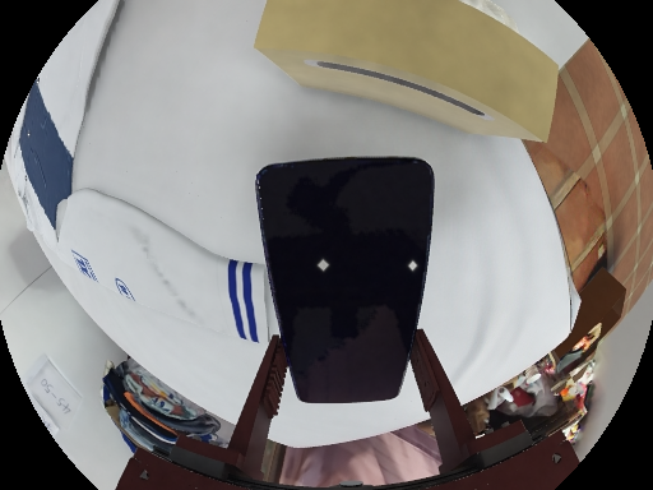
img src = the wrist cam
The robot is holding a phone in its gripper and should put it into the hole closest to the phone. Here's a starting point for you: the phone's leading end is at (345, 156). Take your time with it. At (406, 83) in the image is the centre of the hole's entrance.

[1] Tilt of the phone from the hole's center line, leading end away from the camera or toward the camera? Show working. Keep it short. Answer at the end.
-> If it were straight, the phone would be seen about 95° from end-on
It's seen about 89° from end-on
Its back end leans 95 - 89 = 6° toward the camera, so its leading end points away from the camera
Answer: Away

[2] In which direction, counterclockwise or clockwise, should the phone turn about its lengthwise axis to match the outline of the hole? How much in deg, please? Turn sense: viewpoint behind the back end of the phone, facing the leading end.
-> 4° counterclockwise

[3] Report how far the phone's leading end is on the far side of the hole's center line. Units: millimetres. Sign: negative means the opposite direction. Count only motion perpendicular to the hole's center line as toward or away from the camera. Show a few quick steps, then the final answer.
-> Leading end at (345, 156), hole at (406, 83)
Gap along the axis ≈ 37.4 mm
Pushed straight in, it lands at (365, 67)
Its miss has a component of 5.7 px toward the camera
Scale that way ≈ 0.66 px/mm
Offset = 5.7 / 0.66 = 8.6 mm
Answer: -8.6

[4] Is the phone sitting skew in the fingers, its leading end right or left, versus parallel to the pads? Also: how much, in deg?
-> 0°

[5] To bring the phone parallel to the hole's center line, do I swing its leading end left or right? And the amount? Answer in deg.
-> 16° right

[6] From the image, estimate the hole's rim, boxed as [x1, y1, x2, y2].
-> [315, 60, 487, 115]

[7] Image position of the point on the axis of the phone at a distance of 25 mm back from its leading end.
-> (347, 217)

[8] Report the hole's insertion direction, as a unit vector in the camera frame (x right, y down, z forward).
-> [0.20, -0.86, -0.46]

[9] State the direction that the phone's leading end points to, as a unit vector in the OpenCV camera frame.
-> [-0.06, -0.93, -0.35]

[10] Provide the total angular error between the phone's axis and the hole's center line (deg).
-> 17
